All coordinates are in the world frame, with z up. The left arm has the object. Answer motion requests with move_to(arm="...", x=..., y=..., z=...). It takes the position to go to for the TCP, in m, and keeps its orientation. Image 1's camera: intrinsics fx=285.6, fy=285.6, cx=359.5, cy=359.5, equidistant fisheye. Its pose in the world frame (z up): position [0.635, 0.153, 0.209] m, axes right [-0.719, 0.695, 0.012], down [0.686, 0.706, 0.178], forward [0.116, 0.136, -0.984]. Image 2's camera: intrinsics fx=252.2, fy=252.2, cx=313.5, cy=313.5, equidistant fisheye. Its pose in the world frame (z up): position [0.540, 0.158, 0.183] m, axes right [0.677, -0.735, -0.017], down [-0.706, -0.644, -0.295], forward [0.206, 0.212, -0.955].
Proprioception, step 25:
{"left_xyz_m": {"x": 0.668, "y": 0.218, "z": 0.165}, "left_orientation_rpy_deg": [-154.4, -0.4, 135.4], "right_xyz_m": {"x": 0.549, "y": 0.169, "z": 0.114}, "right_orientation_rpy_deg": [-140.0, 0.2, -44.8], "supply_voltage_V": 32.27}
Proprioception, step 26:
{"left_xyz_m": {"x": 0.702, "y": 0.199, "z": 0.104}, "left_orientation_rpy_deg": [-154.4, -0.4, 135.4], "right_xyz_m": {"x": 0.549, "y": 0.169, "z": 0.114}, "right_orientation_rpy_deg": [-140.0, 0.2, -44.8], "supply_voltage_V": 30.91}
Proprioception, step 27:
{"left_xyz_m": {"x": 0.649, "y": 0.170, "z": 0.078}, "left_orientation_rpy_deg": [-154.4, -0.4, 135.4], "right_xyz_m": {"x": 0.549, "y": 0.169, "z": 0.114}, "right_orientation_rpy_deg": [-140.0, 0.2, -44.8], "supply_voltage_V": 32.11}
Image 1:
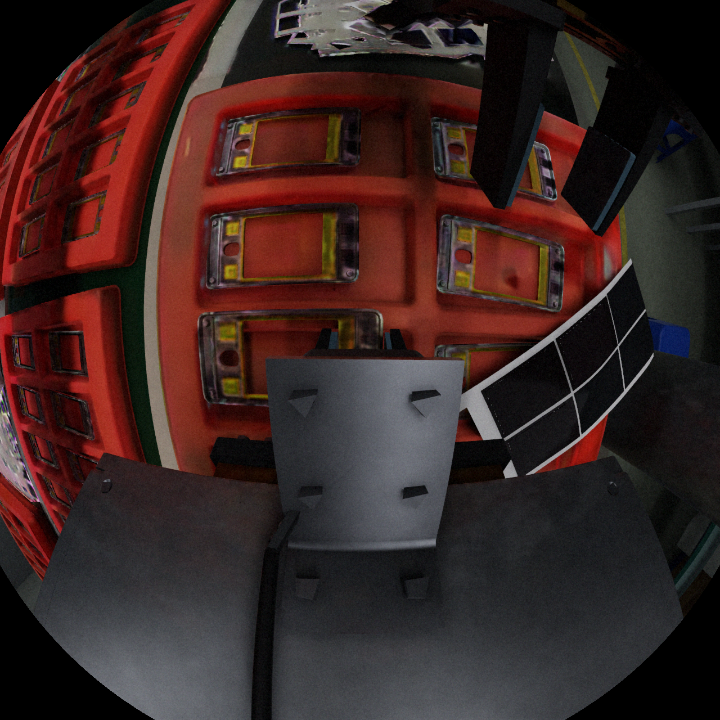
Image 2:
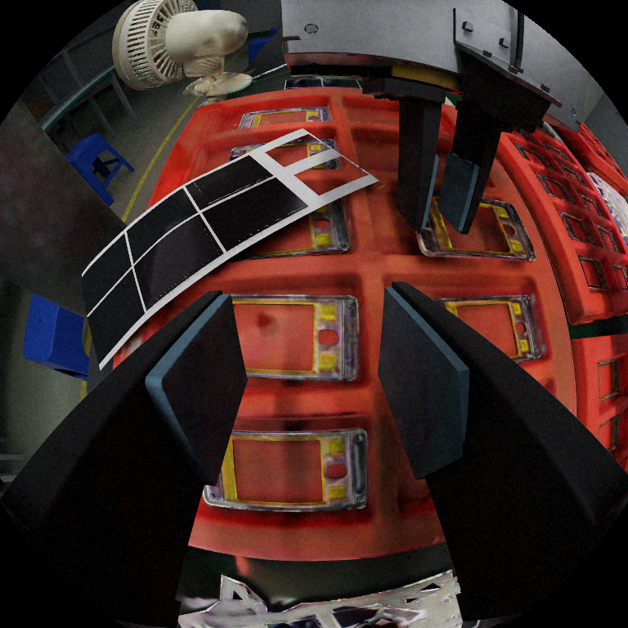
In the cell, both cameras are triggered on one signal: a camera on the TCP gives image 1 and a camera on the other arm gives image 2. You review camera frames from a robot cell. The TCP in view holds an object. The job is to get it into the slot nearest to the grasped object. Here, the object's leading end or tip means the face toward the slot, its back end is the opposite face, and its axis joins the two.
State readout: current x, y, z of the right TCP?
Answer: {"x": 0.549, "y": 0.169, "z": 0.114}
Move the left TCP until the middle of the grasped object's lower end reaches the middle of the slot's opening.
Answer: move_to(arm="left", x=0.660, y=0.184, z=0.063)
